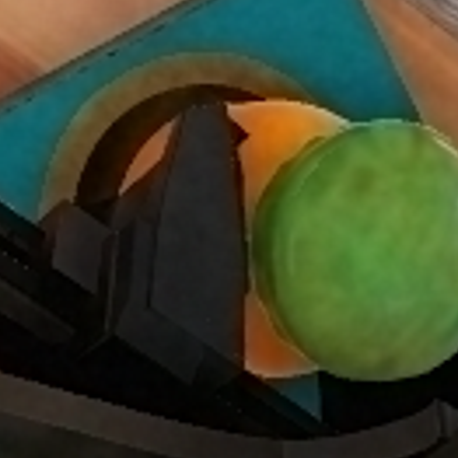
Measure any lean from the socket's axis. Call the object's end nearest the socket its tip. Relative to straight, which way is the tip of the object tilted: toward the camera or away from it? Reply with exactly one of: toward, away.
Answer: toward
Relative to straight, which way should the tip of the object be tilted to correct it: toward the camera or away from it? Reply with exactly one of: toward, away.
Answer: away
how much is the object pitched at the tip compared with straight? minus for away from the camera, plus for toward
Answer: +6°
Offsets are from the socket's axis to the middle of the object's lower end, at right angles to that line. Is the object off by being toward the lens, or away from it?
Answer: Away from the lens, 2.3 mm.
